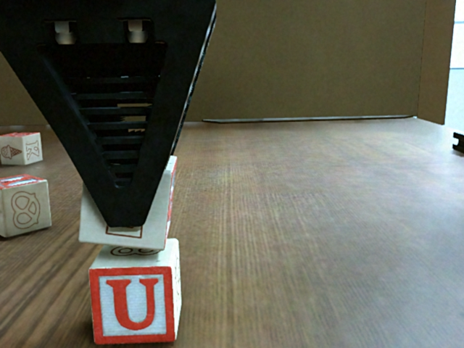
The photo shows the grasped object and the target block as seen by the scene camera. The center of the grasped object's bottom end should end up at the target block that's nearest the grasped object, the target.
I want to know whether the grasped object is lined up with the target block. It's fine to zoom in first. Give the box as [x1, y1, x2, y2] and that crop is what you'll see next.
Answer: [50, 170, 220, 340]
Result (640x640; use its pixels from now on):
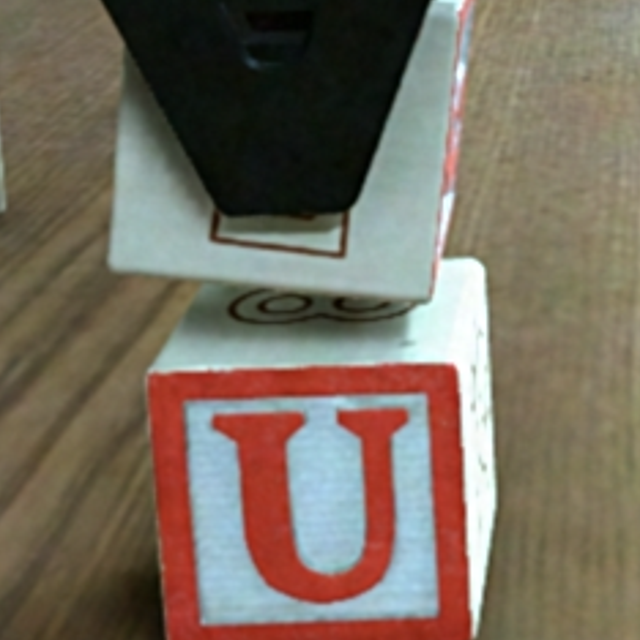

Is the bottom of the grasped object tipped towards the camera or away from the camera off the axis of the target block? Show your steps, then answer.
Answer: Bottom at (291, 243)
10 mm back along its center line: (300, 148)
If it were straight, that would be at (285, 147)
The difference has a component of 0.8 px towards the camera
At about 2.63 px/mm, that's 0.8 / 2.63 = 0.3 mm
Its upper end leans asin(0.3 / 10) = 2° that way, so its bottom points away from the camera
So: away

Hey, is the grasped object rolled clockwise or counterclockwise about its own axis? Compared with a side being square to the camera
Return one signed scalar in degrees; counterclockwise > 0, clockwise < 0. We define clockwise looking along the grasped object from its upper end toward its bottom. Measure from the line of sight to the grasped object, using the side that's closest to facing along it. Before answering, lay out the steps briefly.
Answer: Across its bottom, its midline runs from (139, 227) to (442, 259)
Square to the camera, that would run from (136, 232) to (442, 253)
So it's rolled about 6° clockwise
So: -6

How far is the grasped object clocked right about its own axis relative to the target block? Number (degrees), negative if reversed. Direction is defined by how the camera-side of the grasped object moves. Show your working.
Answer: Across its bottom, its midline runs from (139, 227) to (442, 259)
Matched to the target block, that would run from (139, 226) to (441, 260)
So it's rolled about 1° right
So: 1

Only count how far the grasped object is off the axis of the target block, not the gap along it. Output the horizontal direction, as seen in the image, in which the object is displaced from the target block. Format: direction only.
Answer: left

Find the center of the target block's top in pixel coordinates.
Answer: (325, 309)

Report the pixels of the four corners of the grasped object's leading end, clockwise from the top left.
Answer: (169, 183), (451, 214), (430, 311), (104, 277)

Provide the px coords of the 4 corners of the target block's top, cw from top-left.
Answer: (206, 265), (483, 256), (461, 359), (141, 370)

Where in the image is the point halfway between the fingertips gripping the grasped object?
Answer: (302, 140)

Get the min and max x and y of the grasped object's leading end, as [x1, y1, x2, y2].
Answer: [104, 183, 451, 311]

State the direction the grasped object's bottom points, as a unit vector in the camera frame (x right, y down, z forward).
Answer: [-0.13, 0.97, 0.21]

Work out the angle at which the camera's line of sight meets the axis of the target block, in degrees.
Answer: 70

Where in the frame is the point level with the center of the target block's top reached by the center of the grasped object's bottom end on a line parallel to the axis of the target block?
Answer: (296, 311)
